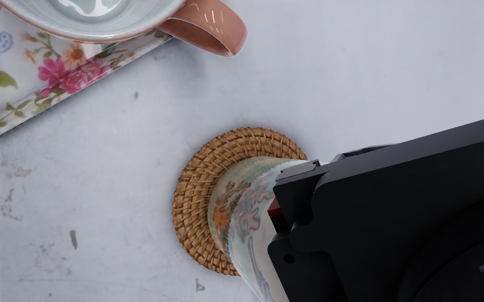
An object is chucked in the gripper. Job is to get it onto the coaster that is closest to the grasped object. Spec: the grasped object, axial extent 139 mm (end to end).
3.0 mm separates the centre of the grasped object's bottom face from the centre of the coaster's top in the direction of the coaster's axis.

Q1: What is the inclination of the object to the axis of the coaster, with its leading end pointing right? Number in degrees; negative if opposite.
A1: -2
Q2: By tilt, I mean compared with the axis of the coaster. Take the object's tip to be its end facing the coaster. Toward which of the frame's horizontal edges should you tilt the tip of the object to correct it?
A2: Toward the top edge
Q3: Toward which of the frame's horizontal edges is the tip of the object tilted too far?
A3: Toward the bottom edge
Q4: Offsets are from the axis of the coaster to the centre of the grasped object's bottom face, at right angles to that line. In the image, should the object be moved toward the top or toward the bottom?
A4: Top
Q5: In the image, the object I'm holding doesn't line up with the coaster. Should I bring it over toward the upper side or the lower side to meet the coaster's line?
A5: upper
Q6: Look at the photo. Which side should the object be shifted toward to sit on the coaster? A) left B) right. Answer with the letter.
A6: A
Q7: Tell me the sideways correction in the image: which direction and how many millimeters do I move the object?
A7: Left, 5.0 mm
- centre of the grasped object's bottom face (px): [258, 209]
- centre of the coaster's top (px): [250, 206]
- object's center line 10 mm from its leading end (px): [265, 213]
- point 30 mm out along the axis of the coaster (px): [268, 220]
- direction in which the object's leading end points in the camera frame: [-0.39, -0.10, 0.91]
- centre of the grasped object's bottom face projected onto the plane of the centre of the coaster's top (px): [257, 208]
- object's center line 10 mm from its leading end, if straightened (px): [264, 214]
